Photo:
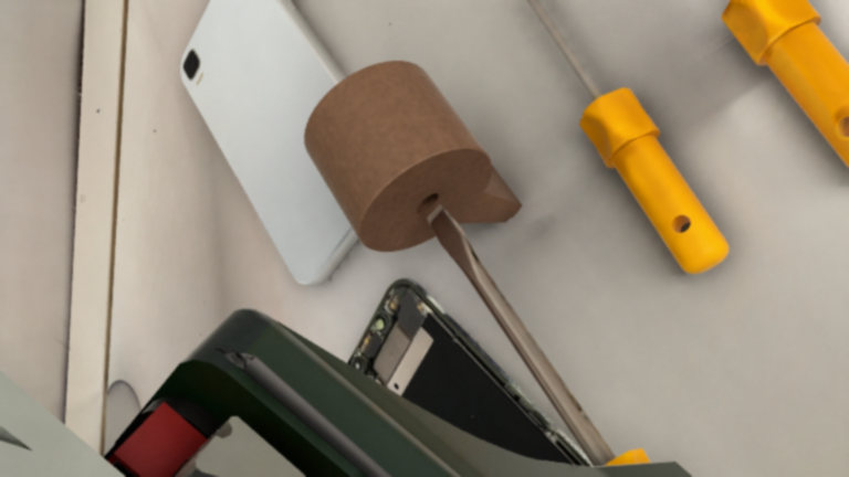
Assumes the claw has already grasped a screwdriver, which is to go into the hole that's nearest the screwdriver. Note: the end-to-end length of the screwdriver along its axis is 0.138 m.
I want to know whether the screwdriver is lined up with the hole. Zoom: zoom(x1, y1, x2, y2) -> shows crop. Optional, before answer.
zoom(350, 160, 500, 310)
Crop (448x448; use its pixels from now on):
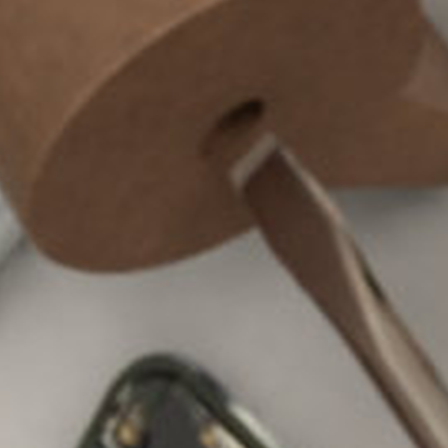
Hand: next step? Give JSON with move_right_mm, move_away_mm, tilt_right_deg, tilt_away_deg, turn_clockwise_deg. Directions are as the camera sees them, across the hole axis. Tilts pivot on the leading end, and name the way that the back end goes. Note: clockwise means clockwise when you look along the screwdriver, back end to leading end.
{"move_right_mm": -0.2, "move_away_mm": 0.6, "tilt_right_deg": 0, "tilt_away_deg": 4, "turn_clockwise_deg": 0}
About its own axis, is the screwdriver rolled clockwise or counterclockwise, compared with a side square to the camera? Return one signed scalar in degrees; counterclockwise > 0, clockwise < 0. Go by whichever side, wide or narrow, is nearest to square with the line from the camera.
21
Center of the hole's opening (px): (231, 128)
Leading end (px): (251, 153)
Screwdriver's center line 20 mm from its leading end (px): (359, 310)
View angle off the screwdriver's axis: 58 deg
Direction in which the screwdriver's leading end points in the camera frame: [-0.47, -0.72, 0.50]
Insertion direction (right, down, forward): [-0.49, -0.75, 0.44]
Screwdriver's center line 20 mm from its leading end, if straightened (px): (361, 316)
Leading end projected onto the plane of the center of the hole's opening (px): (232, 124)
